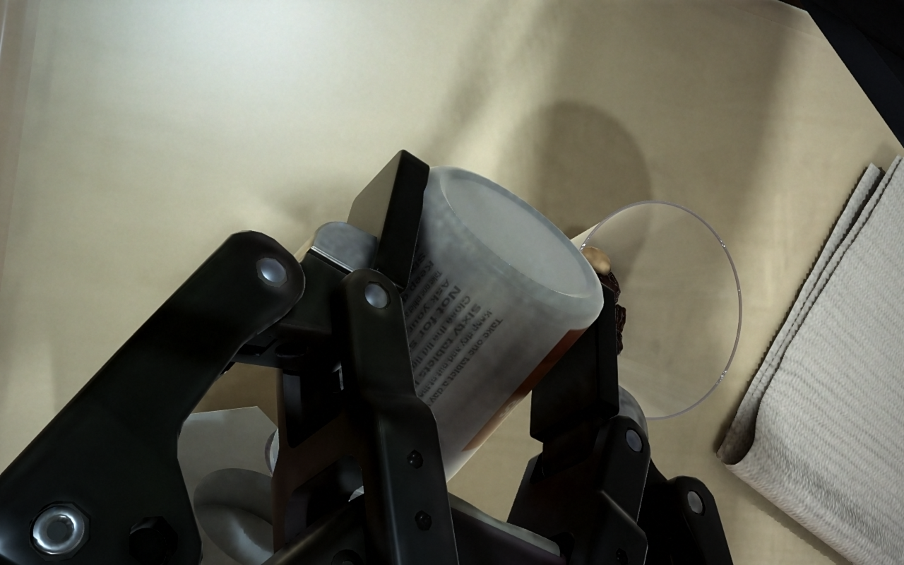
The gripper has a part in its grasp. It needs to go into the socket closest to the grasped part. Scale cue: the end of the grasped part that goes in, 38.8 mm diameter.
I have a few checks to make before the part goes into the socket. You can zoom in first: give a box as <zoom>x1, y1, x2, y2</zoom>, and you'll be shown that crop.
<zoom>40, 25, 580, 565</zoom>
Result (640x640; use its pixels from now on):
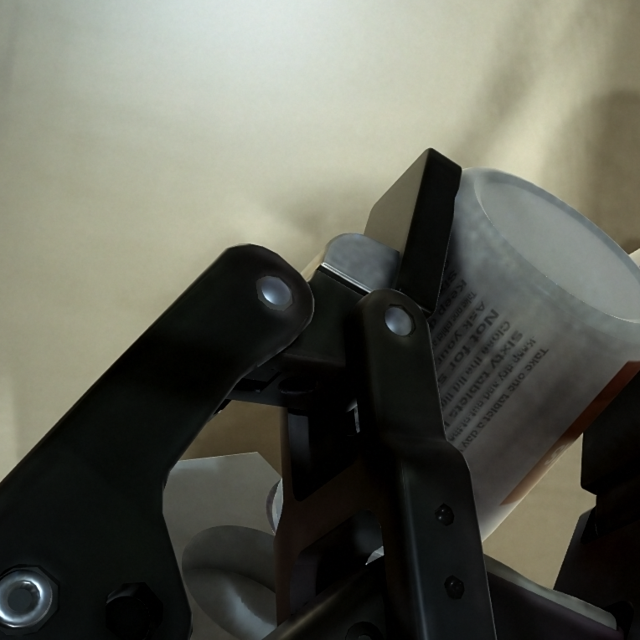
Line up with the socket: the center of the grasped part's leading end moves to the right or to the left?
Left
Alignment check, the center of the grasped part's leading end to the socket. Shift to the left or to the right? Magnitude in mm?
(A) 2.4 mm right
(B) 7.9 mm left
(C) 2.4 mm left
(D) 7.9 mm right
B
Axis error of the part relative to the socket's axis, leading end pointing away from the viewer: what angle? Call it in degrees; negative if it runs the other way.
12
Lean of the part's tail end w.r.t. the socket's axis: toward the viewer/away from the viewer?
Toward
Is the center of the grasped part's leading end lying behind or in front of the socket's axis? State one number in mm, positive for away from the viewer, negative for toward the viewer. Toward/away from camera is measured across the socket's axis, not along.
2.3
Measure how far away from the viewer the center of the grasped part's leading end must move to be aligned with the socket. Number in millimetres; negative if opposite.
-2.3
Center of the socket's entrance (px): (265, 586)
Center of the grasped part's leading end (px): (342, 531)
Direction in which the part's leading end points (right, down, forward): [-0.56, 0.72, 0.41]
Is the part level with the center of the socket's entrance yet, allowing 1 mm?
No
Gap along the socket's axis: 20.7 mm
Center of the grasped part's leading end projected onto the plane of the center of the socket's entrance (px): (297, 599)
